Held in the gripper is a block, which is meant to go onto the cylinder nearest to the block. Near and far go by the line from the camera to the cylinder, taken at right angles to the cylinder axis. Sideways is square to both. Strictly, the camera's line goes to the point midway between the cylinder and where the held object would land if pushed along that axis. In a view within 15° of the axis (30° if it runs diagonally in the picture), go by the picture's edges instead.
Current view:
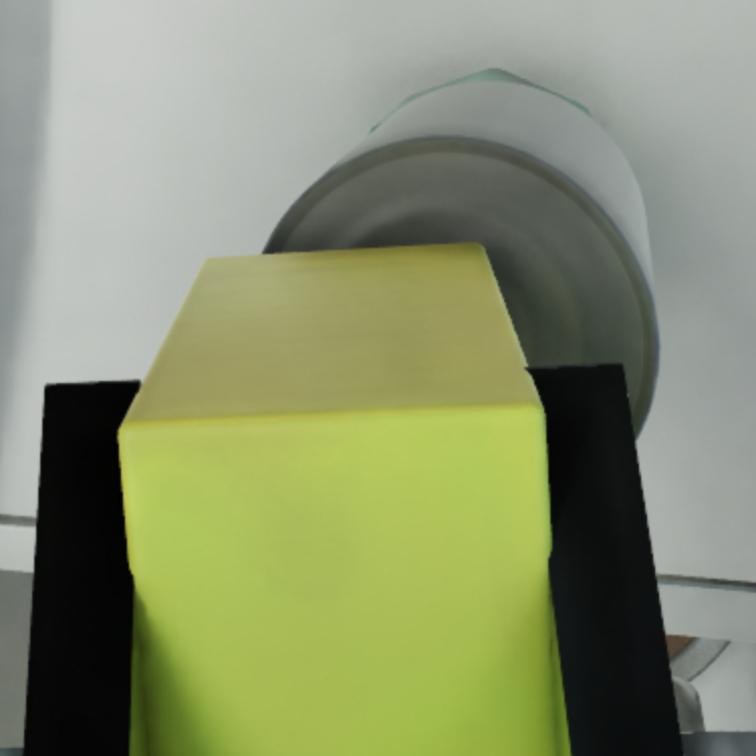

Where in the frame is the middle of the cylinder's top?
(443, 348)

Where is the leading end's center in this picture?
(351, 386)

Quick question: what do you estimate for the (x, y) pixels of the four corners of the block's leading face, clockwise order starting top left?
(201, 256), (483, 239), (498, 516), (222, 529)

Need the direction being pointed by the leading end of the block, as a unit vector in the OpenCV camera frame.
[0.07, -0.13, 0.99]

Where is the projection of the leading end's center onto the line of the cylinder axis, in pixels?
(439, 360)

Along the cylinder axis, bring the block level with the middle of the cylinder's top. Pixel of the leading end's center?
(357, 374)

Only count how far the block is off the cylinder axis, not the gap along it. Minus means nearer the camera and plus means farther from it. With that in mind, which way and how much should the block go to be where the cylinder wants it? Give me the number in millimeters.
-6.8 mm

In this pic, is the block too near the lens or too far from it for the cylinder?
Too far

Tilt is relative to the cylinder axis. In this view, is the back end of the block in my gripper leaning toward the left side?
No

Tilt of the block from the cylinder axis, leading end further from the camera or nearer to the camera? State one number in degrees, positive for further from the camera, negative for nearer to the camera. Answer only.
+4

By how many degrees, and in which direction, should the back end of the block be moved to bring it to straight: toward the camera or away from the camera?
4°, away from the camera
